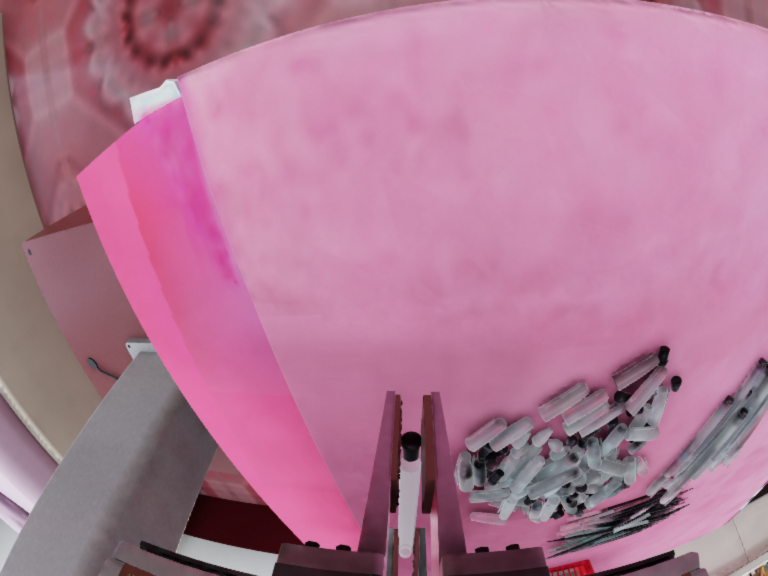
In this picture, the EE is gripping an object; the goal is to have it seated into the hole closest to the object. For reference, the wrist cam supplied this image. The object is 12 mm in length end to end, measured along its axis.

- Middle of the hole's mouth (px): (410, 463)
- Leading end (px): (410, 455)
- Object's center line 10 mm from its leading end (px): (411, 440)
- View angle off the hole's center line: 34 deg
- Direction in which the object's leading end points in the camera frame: [0.03, 0.91, 0.42]
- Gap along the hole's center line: 3 mm
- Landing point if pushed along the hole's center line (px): (410, 459)
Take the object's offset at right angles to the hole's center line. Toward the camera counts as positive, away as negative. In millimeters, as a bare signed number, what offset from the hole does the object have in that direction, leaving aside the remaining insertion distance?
-3
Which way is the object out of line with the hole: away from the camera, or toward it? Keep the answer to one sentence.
It is out of line away from the camera.
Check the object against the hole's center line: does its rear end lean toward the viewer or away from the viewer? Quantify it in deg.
4 deg away
